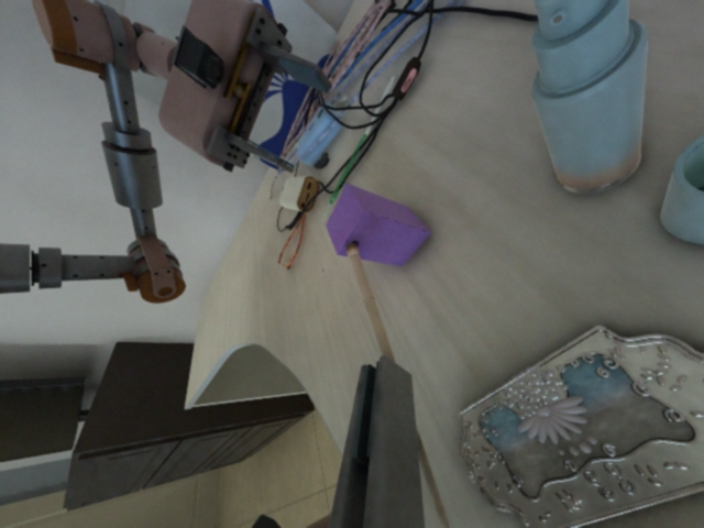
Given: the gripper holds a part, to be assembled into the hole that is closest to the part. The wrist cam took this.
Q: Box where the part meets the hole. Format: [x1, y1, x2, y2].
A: [290, 200, 410, 320]
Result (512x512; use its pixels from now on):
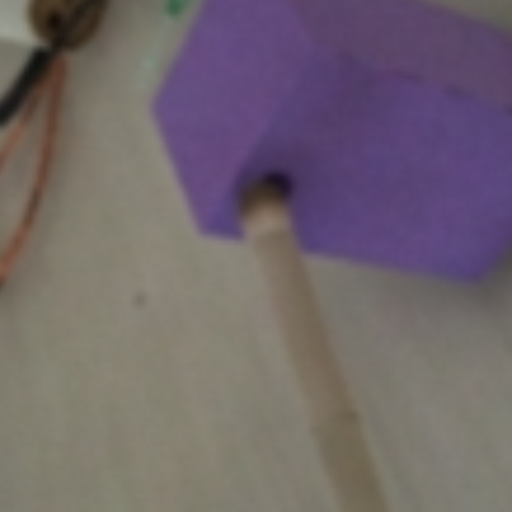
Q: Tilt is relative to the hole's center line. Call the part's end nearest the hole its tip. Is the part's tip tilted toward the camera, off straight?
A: Yes.
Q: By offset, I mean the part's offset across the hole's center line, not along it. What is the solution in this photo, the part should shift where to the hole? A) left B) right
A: B
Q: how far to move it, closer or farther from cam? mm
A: farther, 4.1 mm
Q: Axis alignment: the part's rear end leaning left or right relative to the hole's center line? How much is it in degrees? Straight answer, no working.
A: Left, 5°
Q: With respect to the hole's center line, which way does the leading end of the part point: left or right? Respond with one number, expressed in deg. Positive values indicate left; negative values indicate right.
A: -5
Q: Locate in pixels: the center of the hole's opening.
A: (269, 194)
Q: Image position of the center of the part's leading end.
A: (254, 188)
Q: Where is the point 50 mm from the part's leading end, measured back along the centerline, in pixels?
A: (333, 421)
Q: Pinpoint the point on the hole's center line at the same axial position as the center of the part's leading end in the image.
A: (270, 197)
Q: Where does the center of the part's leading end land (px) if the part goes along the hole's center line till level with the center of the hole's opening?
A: (252, 185)
